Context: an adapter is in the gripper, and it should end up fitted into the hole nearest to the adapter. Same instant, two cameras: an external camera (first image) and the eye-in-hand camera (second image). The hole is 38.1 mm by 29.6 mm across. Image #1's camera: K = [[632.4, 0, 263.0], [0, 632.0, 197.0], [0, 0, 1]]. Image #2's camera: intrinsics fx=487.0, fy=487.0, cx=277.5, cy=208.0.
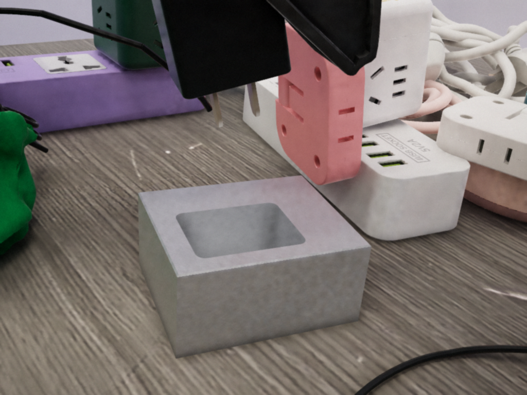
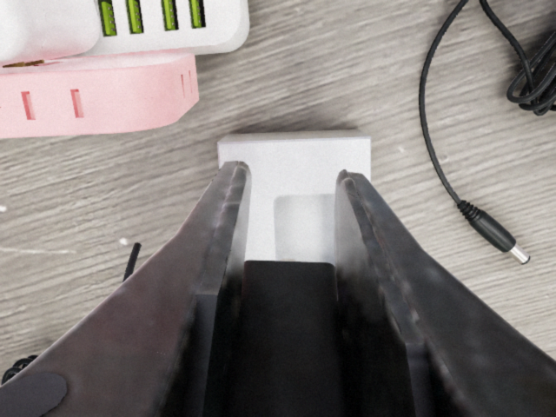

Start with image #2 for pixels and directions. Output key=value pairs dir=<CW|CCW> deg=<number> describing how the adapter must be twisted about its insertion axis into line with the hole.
dir=CCW deg=4
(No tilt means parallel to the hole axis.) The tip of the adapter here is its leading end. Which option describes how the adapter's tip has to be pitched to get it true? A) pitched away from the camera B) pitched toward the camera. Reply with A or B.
A
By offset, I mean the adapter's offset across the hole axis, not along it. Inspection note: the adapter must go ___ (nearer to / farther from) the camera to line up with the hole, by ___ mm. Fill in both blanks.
Farther from, 1.1 mm
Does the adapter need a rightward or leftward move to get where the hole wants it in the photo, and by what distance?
Rightward, 9.7 mm
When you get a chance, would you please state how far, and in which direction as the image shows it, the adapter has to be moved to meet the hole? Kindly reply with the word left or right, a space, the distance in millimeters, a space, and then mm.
right 9.7 mm
